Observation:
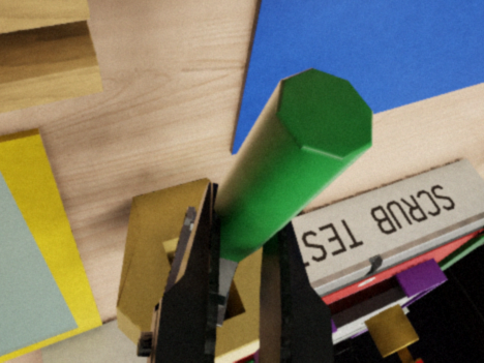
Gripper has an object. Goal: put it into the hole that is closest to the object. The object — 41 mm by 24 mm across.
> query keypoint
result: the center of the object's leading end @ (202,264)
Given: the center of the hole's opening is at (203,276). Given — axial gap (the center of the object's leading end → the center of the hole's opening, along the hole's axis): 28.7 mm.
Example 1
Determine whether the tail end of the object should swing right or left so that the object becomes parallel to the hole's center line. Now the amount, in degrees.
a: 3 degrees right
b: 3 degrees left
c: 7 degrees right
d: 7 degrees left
d

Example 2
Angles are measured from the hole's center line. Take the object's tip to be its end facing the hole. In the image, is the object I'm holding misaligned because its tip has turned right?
No

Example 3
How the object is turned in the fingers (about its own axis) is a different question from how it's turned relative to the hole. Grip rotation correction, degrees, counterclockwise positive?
+10°

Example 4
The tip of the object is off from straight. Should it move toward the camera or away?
toward

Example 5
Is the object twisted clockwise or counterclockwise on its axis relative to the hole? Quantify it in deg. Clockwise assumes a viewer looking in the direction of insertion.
Clockwise, 33 degrees

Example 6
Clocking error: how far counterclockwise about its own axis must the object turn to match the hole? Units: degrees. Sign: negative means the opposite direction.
33

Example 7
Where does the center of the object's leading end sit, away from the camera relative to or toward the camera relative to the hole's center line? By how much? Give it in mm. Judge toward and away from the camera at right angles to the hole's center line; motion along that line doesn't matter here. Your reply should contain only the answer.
Toward, 6.4 mm

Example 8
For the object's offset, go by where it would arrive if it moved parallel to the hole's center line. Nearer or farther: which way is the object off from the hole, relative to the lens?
Nearer
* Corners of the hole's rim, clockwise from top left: (162,242), (212,226), (245,312), (191,333)
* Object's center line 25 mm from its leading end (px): (217,246)
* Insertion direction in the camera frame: [-0.20, 0.62, 0.76]
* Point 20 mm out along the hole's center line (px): (208,259)
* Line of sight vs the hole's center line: 20 degrees
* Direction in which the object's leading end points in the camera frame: [-0.29, 0.52, 0.80]
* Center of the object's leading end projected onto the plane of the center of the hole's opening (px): (194,288)
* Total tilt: 8 degrees
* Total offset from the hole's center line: 6.6 mm
